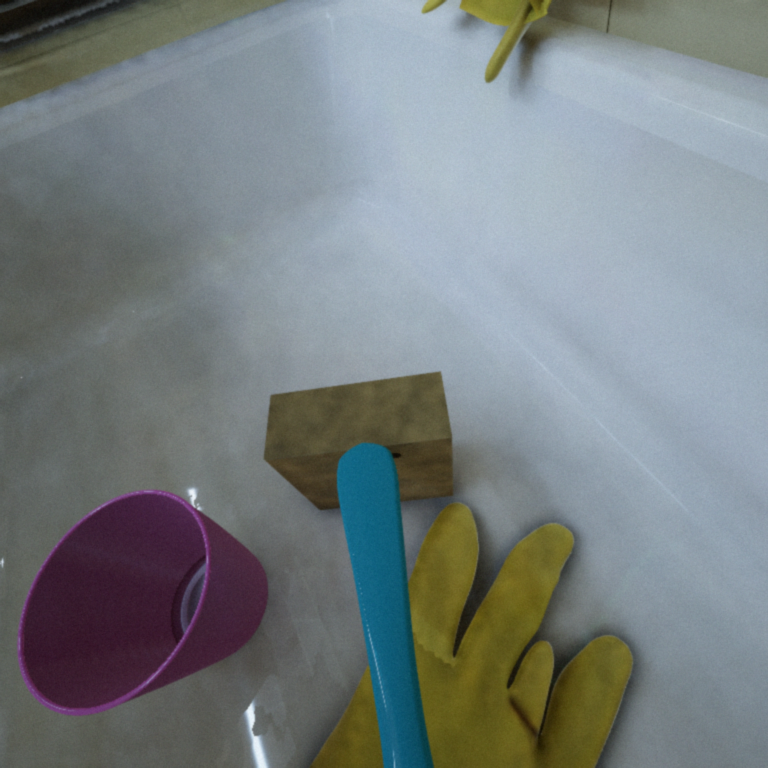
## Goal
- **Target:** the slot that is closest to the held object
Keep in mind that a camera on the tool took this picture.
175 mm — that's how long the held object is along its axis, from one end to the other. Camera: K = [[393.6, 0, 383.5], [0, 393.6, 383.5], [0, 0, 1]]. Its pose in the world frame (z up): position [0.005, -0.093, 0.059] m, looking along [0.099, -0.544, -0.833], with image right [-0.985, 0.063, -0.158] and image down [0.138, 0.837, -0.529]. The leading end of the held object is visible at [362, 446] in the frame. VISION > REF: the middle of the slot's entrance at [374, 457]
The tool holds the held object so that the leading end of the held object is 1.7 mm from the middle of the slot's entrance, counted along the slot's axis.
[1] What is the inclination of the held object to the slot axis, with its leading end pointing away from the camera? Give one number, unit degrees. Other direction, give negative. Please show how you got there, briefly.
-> If it were straight, the held object would be seen about 66° from end-on
It's seen about 52° from end-on
Its rear end leans 66 - 52 = 14° closer to the camera, so its leading end points farther from the camera
So: 14

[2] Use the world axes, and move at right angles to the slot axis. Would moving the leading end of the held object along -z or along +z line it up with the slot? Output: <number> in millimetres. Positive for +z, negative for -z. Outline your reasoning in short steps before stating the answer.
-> Move right ≈ 4.6 mm, along [-0.98, 0.00, -0.17]
Move farther from the camera ≈ 16.9 mm, along [0.17, 0.00, -0.98]
z: 4.6 × -0.17 + 16.9 × -0.98 = -17.3 mm
So: -17.3

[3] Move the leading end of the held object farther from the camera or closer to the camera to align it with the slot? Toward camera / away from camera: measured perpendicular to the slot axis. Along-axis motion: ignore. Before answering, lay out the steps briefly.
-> Leading end at [362, 446], slot at [374, 457]
Gap along the axis ≈ 1.7 mm
Pushed straight in, it lands at [362, 442]
Its miss has a component of 15.9 px closer to the camera
Scale that way ≈ 0.94 px/mm
Offset = 15.9 / 0.94 = 16.9 mm
So: Farther

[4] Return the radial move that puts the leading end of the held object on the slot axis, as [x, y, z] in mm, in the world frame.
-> [-1.6, 0.0, -17.4]

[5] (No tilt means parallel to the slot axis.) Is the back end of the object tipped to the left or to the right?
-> right

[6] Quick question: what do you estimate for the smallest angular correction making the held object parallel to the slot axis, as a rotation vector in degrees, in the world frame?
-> [-12, 0, -7]

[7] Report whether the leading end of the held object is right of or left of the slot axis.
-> Left

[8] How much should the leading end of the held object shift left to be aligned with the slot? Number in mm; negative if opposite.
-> -4.6

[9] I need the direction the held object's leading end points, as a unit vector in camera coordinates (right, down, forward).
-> [-0.15, -0.68, 0.72]
